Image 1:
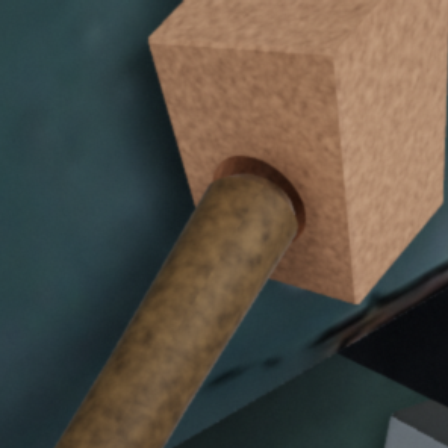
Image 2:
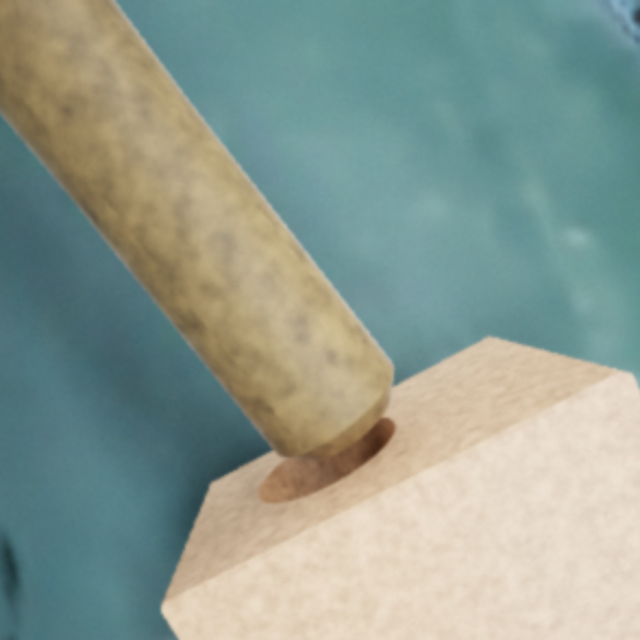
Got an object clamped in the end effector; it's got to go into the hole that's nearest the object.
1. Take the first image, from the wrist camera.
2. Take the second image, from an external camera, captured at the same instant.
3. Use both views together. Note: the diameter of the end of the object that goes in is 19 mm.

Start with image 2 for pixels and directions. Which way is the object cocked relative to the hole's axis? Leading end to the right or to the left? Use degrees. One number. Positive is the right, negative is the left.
9.7

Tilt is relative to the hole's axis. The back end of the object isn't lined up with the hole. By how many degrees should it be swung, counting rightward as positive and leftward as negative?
+9.7°

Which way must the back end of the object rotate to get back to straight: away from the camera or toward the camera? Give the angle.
Away from the camera, 4.9°

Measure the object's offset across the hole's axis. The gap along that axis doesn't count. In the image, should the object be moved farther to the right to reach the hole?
No

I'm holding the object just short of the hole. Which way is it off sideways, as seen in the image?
Right.

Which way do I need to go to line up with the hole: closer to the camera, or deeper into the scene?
Deeper into the scene.

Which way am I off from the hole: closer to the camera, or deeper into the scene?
Closer to the camera.
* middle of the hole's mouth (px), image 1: (257, 202)
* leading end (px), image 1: (258, 199)
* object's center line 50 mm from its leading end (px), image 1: (126, 420)
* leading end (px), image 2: (346, 423)
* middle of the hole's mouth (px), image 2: (325, 457)
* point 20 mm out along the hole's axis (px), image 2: (255, 333)
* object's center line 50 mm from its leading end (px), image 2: (78, 89)
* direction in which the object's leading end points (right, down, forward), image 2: [0.62, 0.75, 0.24]
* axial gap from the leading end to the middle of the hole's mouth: 4.0 mm
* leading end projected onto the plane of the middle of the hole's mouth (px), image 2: (360, 449)
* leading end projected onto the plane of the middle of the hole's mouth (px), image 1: (270, 185)
